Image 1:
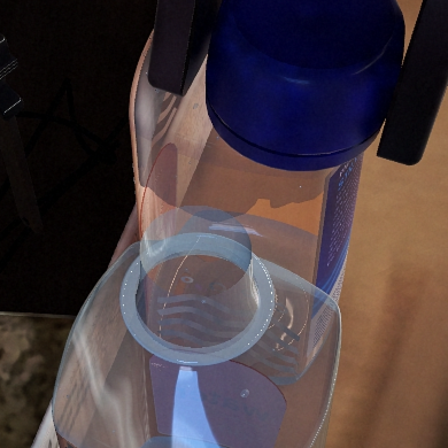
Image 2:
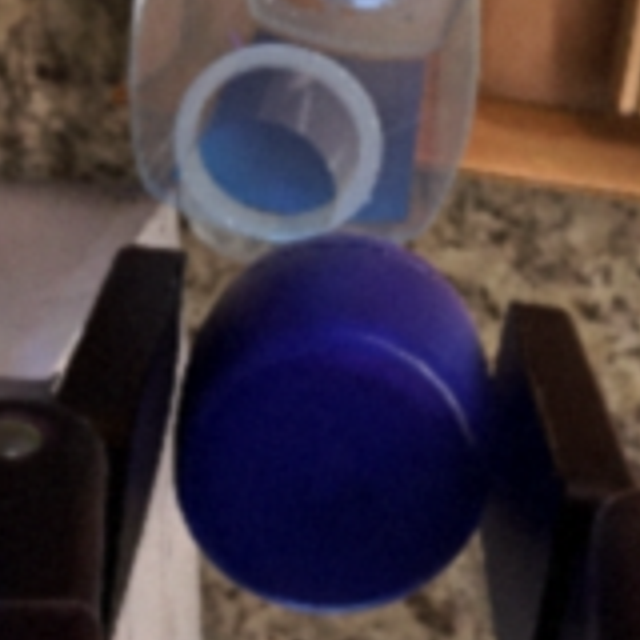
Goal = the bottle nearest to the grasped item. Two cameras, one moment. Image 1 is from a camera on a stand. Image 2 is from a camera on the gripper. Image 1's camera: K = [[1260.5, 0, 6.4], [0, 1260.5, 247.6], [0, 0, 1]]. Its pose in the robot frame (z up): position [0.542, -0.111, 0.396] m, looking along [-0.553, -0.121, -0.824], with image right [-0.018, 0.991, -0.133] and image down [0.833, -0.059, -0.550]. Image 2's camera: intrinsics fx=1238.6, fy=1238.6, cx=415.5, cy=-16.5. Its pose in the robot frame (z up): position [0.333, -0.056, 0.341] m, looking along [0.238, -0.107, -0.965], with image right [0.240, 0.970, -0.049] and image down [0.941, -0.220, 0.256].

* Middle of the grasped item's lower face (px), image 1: [293, 107]
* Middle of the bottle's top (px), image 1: [195, 249]
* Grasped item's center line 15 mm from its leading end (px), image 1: [306, 44]
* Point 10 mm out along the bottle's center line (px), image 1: [194, 222]
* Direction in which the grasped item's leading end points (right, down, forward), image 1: [0.04, 0.60, 0.80]
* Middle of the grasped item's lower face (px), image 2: [339, 362]
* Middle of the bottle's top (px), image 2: [257, 193]
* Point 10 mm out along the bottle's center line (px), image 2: [244, 224]
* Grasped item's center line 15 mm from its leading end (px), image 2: [335, 438]
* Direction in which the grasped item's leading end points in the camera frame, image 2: [-0.03, -0.19, 0.98]
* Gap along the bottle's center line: 46.3 mm
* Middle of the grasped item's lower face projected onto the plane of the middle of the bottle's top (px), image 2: [374, 184]
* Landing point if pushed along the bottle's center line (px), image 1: [280, 254]
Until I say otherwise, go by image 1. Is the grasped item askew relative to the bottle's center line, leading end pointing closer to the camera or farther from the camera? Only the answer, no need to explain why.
Closer
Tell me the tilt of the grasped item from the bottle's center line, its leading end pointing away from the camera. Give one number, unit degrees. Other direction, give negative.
-3.6
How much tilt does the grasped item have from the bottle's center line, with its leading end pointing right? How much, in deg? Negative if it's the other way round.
-5.0
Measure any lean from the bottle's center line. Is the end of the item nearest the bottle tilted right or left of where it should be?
left
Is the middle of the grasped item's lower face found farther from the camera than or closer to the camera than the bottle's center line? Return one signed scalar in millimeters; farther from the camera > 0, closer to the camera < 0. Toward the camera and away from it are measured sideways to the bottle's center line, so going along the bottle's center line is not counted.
-0.4
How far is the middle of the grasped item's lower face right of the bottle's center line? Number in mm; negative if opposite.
17.1
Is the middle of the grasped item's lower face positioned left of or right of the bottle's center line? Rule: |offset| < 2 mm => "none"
Right
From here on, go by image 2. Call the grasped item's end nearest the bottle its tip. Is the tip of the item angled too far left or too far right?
Too far left
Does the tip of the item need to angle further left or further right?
Further right
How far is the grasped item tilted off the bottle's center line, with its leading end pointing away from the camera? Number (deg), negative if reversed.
5.3
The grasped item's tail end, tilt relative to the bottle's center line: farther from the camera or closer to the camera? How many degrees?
5.3° closer
